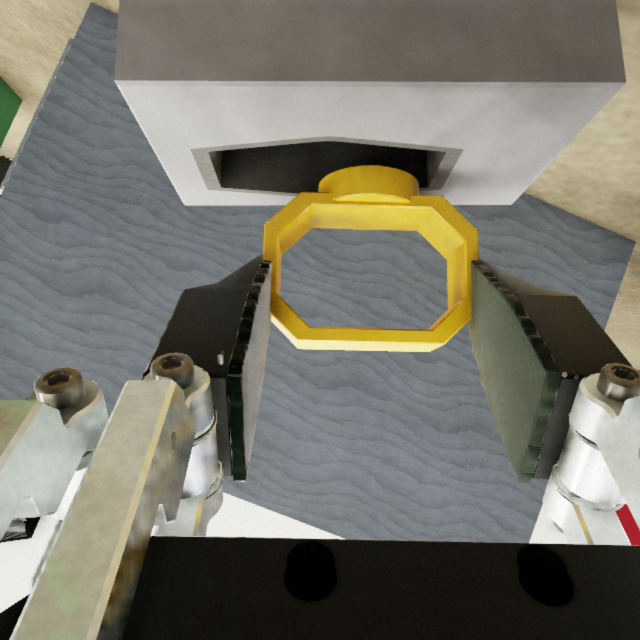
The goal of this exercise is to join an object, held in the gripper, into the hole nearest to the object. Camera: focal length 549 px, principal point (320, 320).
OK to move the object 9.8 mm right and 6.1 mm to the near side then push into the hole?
Not yet. That move goes the wrong way. Shift the object 9.8 mm left and 6.1 mm to the near side. Then guide it straight in.
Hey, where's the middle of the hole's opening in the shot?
(326, 170)
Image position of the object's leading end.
(368, 186)
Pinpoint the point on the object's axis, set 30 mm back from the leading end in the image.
(367, 308)
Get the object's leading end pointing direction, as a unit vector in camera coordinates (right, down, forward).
[0.02, -0.99, 0.16]
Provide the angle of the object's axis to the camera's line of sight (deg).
66.9°
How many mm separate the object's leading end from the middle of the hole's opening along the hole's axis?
1.5 mm
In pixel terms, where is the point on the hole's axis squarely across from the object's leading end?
(326, 176)
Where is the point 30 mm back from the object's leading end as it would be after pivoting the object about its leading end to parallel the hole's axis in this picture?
(371, 307)
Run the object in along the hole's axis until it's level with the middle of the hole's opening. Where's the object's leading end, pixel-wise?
(368, 180)
